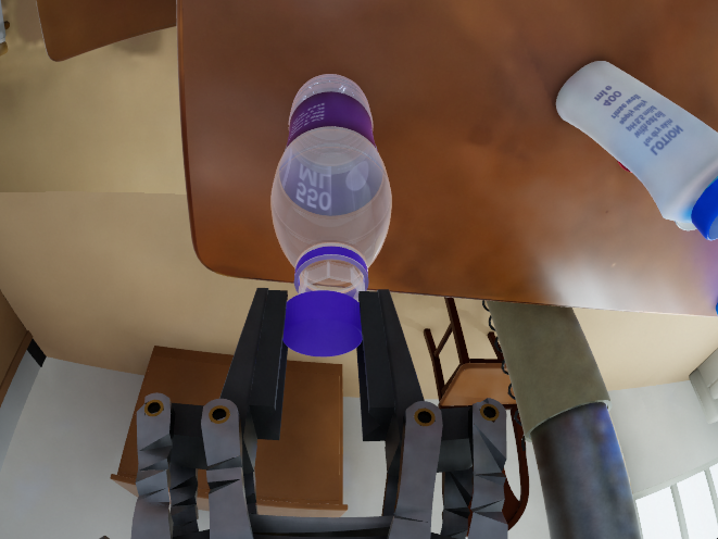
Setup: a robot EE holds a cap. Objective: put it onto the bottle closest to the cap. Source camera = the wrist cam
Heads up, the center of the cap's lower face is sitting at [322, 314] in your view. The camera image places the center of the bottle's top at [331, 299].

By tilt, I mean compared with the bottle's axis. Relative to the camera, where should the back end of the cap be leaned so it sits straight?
Toward the camera
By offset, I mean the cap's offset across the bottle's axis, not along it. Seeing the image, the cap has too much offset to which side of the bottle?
The left
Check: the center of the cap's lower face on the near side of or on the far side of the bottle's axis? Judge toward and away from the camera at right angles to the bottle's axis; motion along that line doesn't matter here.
Far side
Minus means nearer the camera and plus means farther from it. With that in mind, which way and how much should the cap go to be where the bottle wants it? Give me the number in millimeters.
-3.6 mm
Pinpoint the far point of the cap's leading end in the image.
[322, 334]
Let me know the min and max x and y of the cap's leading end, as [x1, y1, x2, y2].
[282, 289, 363, 334]
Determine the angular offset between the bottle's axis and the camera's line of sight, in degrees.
49
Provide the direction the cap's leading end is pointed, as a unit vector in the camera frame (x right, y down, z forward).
[0.02, -0.78, 0.62]
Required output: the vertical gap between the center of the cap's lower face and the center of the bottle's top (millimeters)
4.7
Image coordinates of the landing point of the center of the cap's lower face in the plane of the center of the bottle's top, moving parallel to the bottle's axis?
[322, 305]
